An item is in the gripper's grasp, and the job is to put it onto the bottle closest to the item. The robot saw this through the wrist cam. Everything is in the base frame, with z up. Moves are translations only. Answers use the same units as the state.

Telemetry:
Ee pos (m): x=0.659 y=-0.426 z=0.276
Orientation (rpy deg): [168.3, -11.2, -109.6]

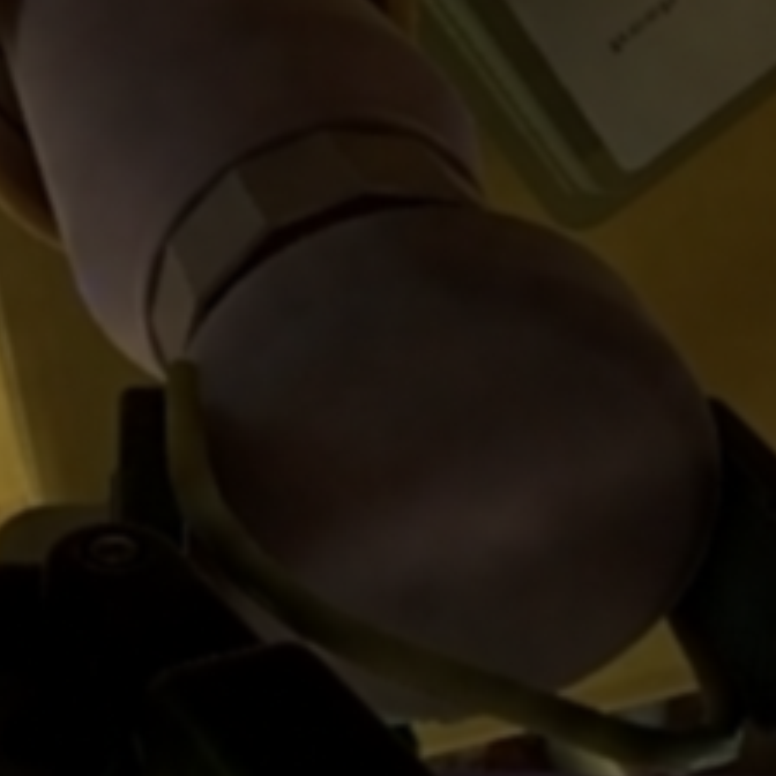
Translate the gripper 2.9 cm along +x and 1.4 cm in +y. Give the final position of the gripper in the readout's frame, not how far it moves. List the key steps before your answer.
Now at x=0.659 y=-0.426 z=0.276
Move by x=0.029 y=0.014 z=0.000
x: 0.659 + 0.029 = 0.688
y: -0.426 + 0.014 = -0.412
z: 0.276 + 0.000 = 0.276
=> x=0.688 y=-0.412 z=0.276

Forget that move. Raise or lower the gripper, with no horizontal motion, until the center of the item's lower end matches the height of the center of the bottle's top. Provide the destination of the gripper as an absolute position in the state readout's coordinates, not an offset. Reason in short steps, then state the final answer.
Now at x=0.659 y=-0.426 z=0.276
Move by x=0.000 y=0.000 z=-0.027
x: 0.659 + 0.000 = 0.659
y: -0.426 + 0.000 = -0.426
z: 0.276 - 0.027 = 0.249
=> x=0.659 y=-0.426 z=0.249
